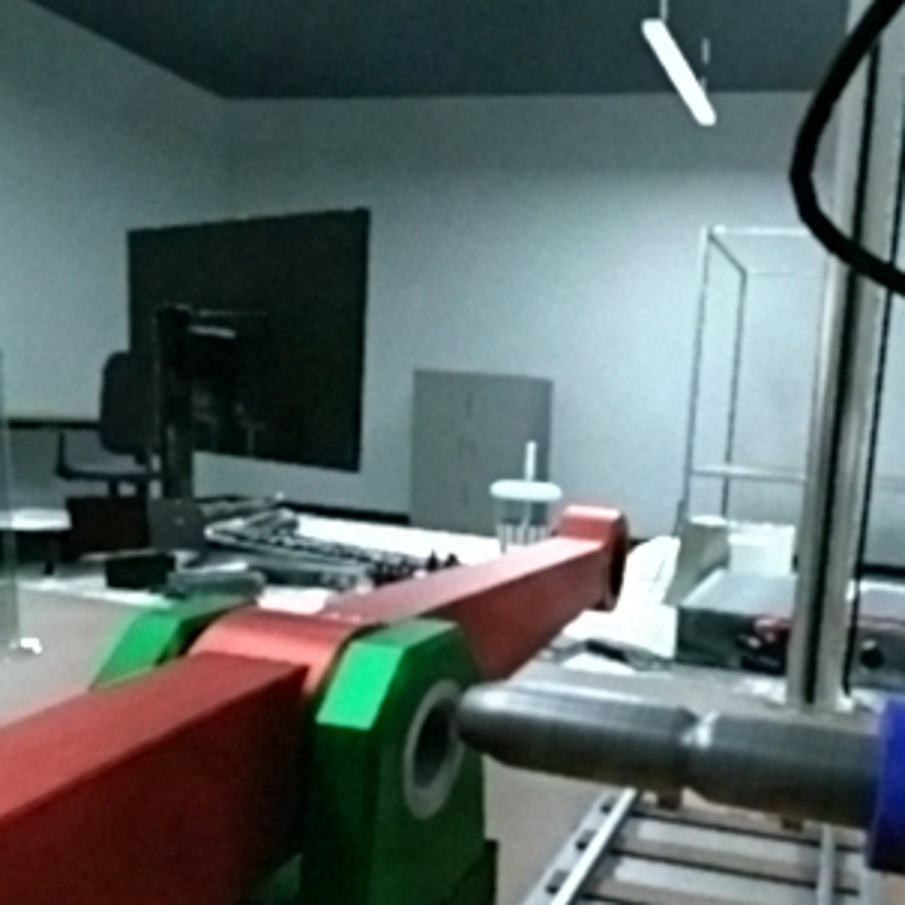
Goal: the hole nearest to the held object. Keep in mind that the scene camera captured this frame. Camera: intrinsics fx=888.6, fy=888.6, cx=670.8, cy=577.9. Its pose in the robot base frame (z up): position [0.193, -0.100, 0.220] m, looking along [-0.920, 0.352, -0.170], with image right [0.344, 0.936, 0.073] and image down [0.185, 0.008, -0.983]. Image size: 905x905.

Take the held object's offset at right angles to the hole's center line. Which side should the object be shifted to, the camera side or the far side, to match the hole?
The far side, 8.0 mm.

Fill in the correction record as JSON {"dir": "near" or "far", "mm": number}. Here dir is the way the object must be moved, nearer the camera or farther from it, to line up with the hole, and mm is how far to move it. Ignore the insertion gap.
{"dir": "far", "mm": 8.0}

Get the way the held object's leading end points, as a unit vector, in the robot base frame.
[-0.52, -0.85, 0.03]
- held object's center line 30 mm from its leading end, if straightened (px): (857, 771)

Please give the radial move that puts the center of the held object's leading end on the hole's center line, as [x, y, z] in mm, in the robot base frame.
[-5.3, 3.2, -5.8]
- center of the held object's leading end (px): (469, 714)
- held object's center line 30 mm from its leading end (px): (855, 780)

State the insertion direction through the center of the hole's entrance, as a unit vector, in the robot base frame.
[-0.53, -0.85, 0.01]
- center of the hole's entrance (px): (435, 747)
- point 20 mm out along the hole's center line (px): (657, 782)
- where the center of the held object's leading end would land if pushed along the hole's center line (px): (402, 704)

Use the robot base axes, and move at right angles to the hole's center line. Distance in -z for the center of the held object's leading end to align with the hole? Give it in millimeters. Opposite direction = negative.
5.8
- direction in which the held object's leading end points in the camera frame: [-0.98, -0.13, 0.17]
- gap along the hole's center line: 5.7 mm
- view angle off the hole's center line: 66°

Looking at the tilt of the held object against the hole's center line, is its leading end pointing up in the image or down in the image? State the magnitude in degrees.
up, 1°

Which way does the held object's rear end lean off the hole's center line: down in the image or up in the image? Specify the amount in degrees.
down, 1°

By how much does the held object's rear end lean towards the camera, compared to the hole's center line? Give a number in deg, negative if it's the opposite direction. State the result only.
-1
